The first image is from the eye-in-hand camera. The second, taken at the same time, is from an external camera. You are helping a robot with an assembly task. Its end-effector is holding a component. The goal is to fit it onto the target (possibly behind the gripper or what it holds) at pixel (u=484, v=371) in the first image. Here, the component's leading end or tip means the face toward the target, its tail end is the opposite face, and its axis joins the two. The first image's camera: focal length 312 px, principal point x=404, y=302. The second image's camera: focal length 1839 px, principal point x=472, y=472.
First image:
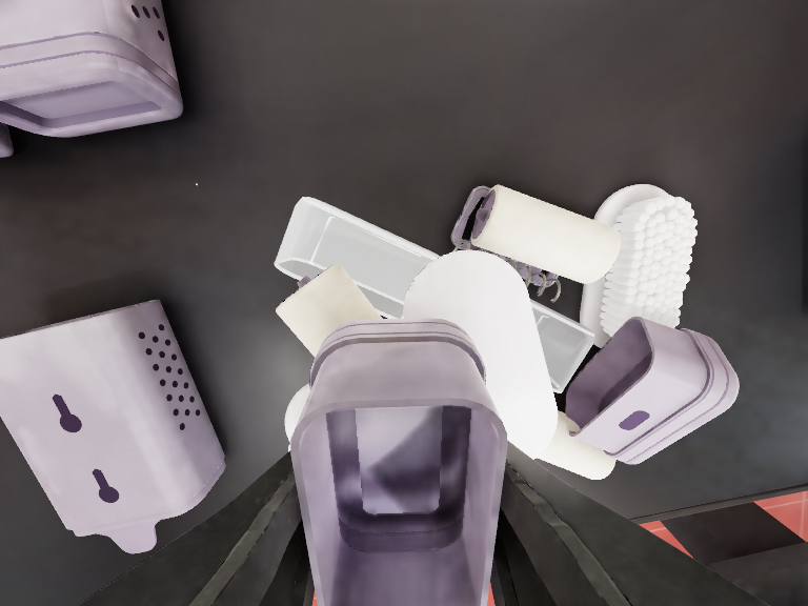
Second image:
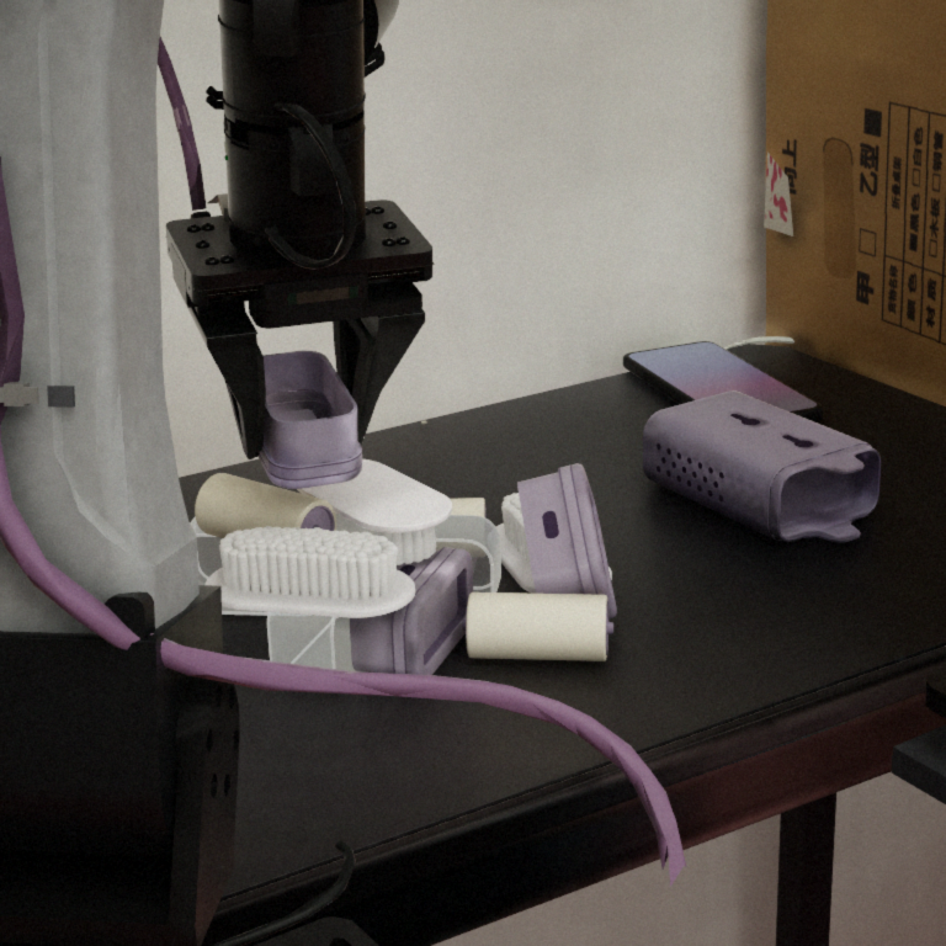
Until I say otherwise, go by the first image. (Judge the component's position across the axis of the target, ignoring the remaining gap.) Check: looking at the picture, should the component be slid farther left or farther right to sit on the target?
Farther right
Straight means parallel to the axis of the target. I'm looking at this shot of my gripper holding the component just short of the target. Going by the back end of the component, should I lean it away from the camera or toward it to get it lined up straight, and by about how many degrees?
Toward the camera, 7.1°
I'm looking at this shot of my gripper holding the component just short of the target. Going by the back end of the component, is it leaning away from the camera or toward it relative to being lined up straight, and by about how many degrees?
Away from the camera, 7.1°
